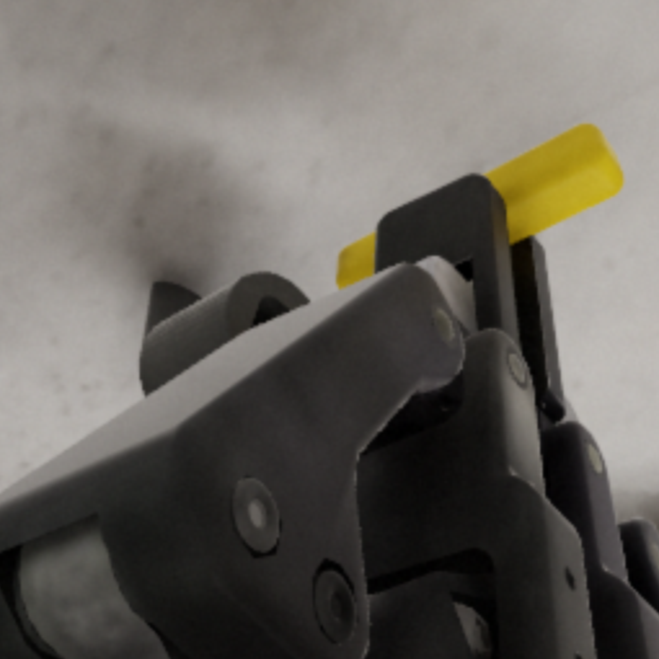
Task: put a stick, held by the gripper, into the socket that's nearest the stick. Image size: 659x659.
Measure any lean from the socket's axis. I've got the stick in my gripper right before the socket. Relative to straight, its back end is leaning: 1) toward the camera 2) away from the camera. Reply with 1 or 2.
2

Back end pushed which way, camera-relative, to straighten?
Toward the camera.

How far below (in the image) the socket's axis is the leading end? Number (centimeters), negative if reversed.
-0.26

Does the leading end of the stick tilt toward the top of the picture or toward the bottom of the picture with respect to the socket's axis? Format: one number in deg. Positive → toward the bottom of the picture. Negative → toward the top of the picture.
0

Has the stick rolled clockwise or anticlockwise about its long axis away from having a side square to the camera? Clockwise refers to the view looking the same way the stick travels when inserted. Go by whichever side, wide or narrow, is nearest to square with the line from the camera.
Anticlockwise

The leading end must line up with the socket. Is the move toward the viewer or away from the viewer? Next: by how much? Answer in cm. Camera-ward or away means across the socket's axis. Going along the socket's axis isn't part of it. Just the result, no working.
0.25 cm toward

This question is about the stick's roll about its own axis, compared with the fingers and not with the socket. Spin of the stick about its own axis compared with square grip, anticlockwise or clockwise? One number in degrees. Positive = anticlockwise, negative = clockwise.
-3
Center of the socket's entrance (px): x=280, y=334
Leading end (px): x=347, y=285
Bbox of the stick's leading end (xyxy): [329, 249, 363, 323]
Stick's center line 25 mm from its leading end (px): x=465, y=225
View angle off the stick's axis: 67 deg

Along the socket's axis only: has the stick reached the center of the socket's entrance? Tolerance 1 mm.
No
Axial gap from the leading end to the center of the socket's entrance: 1.76 cm
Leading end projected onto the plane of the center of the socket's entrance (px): x=282, y=318
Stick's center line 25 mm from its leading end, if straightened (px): x=453, y=232
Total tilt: 14 deg
